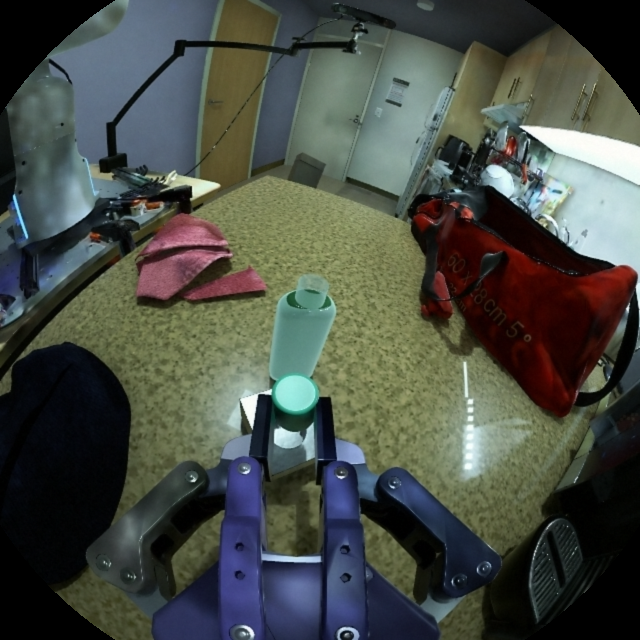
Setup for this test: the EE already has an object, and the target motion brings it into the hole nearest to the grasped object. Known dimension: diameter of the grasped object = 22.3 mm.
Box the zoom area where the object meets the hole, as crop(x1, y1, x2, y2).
crop(230, 370, 330, 470)
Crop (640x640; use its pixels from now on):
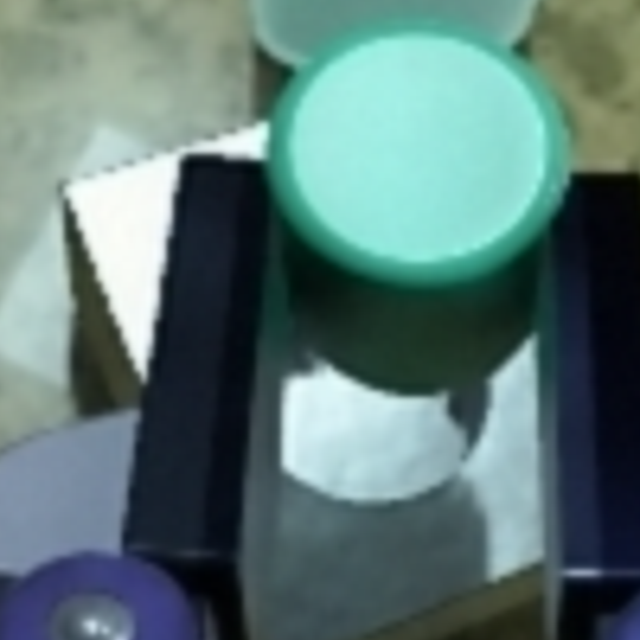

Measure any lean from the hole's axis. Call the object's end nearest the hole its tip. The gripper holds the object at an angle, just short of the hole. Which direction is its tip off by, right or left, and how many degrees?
Right, 8 degrees

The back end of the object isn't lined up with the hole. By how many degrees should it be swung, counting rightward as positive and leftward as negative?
+8°

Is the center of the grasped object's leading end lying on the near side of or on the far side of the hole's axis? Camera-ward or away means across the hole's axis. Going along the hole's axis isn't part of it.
Near side

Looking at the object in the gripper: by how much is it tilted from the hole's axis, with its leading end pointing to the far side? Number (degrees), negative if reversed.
2

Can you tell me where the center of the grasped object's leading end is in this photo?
(415, 276)

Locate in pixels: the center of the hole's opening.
(367, 382)

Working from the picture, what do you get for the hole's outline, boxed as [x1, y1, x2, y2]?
[242, 269, 491, 501]

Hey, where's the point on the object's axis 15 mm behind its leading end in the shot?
(415, 204)

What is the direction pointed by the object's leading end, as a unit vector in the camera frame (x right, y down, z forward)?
[-0.08, 0.68, 0.73]

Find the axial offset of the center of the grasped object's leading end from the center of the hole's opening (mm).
34.6 mm

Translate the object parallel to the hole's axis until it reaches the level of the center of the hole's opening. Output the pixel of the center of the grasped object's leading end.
(367, 397)

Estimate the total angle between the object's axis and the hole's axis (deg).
8°
